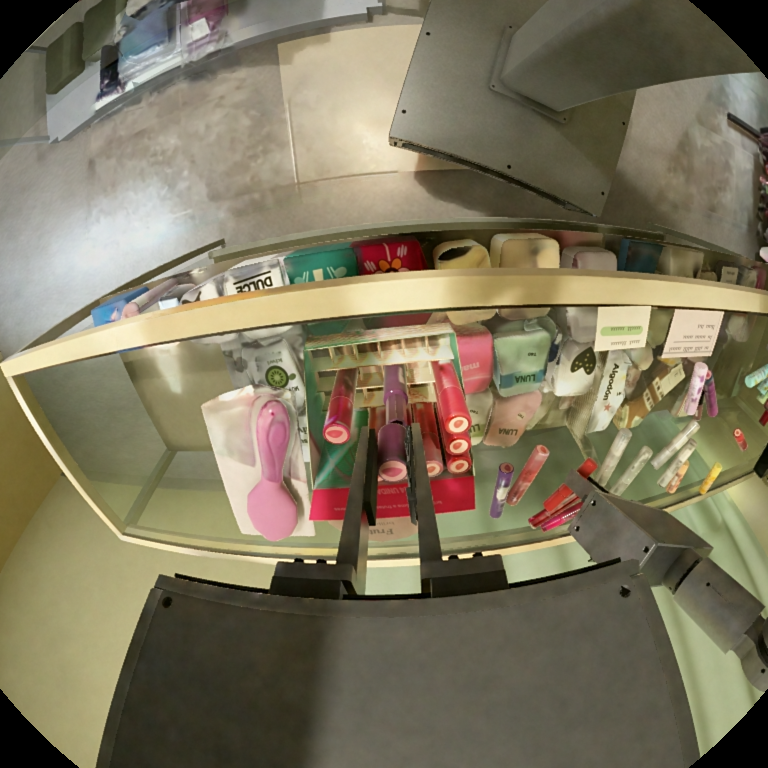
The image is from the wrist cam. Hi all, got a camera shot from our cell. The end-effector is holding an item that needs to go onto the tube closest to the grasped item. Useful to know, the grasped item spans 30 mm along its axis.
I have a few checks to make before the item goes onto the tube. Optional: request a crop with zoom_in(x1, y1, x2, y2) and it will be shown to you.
zoom_in(330, 380, 450, 500)
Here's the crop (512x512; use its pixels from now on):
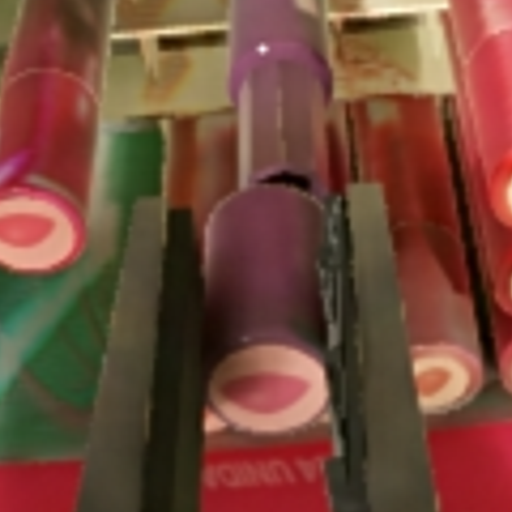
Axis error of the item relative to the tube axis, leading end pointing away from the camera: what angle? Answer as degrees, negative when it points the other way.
4
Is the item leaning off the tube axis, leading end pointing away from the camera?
yes
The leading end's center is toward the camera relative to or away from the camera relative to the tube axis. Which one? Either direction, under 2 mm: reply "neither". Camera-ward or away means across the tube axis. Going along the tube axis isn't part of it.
toward
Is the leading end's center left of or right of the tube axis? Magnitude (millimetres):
left, 2.2 mm
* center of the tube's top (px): [284, 197]
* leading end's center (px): [270, 234]
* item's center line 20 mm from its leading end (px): [269, 332]
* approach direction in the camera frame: [0.01, -0.54, 0.84]
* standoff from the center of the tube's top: 14.2 mm
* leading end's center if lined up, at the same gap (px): [287, 265]
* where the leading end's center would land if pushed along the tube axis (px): [268, 167]
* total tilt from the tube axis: 4 deg
